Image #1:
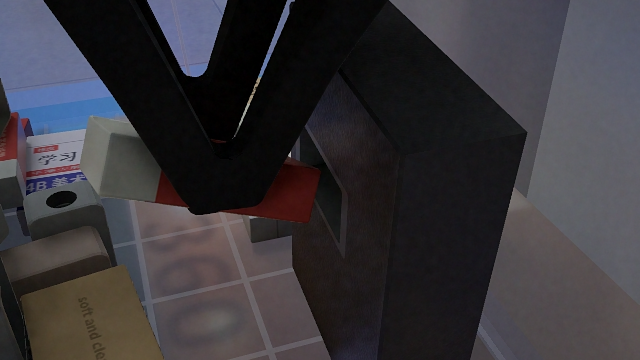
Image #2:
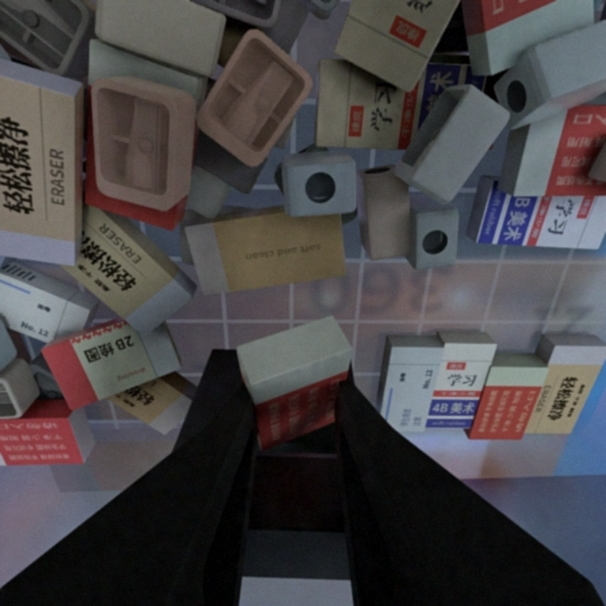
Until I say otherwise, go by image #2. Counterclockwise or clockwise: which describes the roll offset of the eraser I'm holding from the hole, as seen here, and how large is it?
Counterclockwise, 24°.
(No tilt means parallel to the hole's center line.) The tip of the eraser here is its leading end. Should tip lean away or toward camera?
toward
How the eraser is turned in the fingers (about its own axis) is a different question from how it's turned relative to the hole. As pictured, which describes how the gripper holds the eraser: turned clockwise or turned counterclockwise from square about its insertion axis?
It's held turned counterclockwise from square.
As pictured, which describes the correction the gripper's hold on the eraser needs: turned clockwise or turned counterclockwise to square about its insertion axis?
It needs to be turned clockwise.
